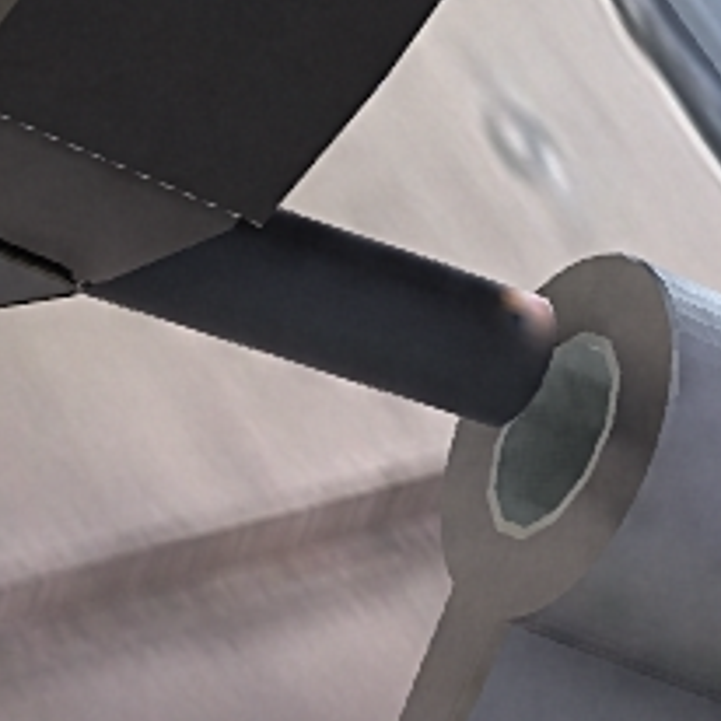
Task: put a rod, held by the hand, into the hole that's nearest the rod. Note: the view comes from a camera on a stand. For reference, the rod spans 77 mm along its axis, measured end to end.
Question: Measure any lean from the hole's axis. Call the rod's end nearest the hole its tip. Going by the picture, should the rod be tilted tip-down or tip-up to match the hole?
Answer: tip-down
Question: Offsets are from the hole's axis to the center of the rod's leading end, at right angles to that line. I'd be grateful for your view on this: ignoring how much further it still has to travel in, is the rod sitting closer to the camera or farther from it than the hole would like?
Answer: farther
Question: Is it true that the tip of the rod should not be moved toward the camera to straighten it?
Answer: Yes
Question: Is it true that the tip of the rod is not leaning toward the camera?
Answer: No
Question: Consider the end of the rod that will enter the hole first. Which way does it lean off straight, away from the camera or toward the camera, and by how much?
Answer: Toward the camera, 4°
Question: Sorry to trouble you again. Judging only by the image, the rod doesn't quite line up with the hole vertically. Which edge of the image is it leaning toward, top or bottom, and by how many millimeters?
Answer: Top, 4.5 mm
